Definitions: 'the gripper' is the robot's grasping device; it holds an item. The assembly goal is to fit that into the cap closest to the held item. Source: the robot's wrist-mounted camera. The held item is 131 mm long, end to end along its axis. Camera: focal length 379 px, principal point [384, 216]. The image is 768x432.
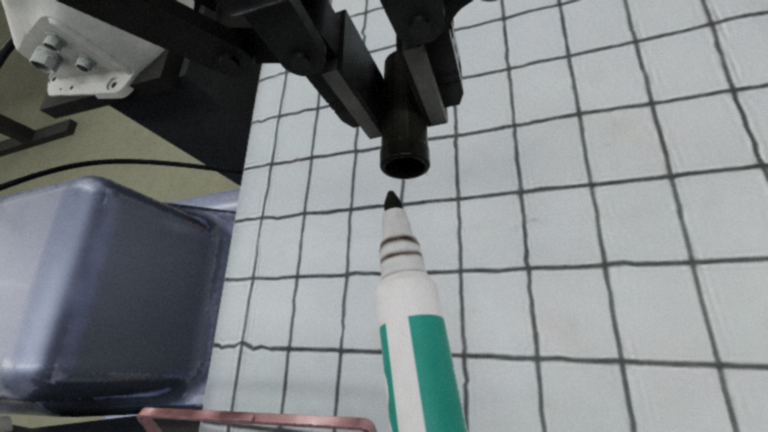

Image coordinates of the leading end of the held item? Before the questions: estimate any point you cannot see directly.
[390, 191]
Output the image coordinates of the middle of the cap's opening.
[405, 168]
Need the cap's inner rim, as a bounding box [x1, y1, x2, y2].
[385, 157, 425, 177]
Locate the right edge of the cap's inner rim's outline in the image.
[425, 167]
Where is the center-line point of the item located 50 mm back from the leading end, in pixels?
[418, 364]
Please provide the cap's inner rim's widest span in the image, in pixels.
40 px
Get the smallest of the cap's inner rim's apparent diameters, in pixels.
20 px
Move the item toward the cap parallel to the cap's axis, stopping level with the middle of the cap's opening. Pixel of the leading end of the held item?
[390, 163]
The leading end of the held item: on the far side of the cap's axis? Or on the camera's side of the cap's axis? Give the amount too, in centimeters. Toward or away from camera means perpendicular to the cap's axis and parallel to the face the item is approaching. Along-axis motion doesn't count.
camera's side, 0.3 cm
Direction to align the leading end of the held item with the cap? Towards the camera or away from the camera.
away
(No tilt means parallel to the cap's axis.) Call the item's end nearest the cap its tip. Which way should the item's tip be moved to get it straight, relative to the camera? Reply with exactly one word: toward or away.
toward
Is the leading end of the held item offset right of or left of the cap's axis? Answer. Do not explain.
left
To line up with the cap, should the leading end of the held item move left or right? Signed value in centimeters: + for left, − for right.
-0.5
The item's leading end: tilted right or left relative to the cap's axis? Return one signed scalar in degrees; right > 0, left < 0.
-8
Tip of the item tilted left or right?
Left
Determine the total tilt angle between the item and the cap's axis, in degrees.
12°
